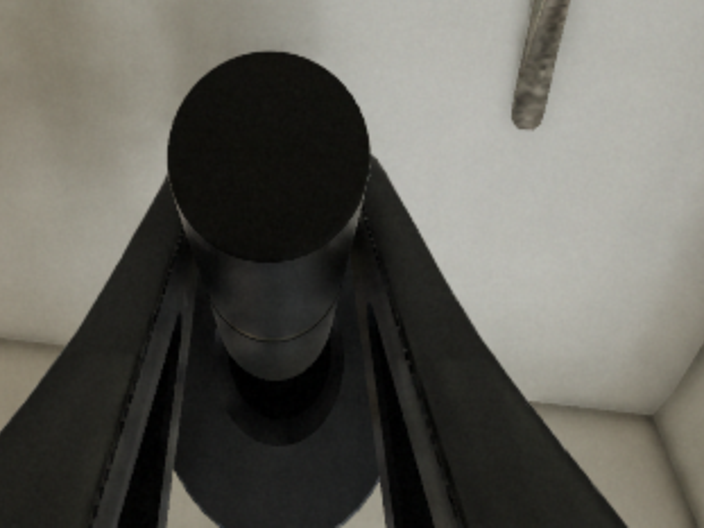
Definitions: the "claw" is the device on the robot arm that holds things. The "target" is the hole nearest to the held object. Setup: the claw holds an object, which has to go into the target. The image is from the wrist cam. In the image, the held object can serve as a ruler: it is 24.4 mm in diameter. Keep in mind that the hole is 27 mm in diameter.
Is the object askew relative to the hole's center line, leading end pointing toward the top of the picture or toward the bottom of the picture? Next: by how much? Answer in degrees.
Down, 10°
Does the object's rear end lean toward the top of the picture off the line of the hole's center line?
Yes
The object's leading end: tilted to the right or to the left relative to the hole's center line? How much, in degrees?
0°
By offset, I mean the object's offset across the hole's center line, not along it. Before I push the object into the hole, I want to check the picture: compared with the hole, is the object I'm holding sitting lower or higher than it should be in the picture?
higher
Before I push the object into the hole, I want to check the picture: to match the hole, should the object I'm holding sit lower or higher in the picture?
lower
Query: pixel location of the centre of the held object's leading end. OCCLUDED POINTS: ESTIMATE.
[274, 300]
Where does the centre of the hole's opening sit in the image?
[278, 350]
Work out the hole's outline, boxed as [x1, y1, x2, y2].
[213, 268, 343, 446]
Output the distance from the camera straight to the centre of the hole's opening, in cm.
14.6 cm
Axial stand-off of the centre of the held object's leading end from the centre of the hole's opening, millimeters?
Hard to tell when looking along the axis: about 0 to 14 mm. A look from the side would settle it.
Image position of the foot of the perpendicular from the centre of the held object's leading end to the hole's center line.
[277, 350]
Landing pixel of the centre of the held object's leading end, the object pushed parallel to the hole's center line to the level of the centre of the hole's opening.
[274, 301]
